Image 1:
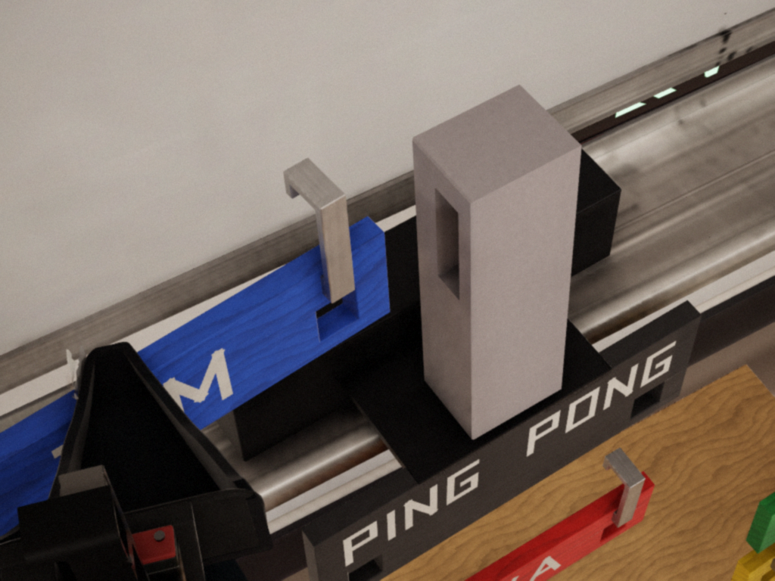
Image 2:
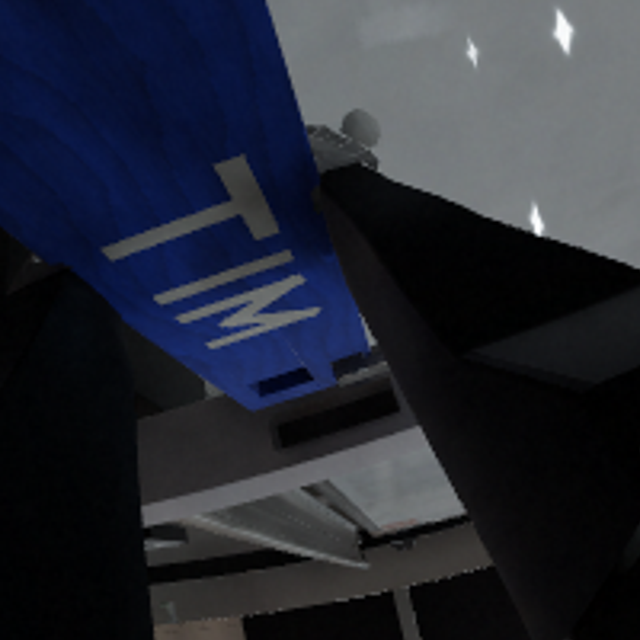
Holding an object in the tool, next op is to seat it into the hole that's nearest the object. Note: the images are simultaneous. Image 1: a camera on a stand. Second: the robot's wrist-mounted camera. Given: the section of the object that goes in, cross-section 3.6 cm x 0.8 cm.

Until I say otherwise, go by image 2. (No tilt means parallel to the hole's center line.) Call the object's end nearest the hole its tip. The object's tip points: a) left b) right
a
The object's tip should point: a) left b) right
b
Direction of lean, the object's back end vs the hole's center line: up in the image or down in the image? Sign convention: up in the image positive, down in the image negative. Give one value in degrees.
-4.3
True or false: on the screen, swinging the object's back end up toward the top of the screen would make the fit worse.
False
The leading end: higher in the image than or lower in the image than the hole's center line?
higher
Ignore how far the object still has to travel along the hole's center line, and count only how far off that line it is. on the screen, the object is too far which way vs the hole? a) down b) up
b
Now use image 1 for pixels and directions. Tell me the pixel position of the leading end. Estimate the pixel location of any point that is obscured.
(379, 265)
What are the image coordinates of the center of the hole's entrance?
(447, 245)
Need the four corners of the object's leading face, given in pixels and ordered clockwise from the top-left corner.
(367, 215), (385, 232), (390, 312), (374, 295)
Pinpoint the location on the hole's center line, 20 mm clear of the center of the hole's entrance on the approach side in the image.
(388, 276)
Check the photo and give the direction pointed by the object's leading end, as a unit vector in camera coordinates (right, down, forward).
[0.80, -0.49, 0.35]
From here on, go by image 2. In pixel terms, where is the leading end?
(309, 378)
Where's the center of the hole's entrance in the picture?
(332, 414)
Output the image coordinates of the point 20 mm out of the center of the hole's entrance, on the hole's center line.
(319, 396)
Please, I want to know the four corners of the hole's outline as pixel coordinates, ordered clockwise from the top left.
(265, 415), (389, 375), (401, 411), (274, 451)
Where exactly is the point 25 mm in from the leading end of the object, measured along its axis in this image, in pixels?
(290, 354)
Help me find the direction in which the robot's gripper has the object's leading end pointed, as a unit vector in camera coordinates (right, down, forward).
[0.18, 0.41, 0.90]
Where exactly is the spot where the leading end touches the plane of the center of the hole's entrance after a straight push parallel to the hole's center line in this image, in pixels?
(322, 397)
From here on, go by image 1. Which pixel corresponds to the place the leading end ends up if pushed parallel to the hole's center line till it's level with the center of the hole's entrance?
(436, 235)
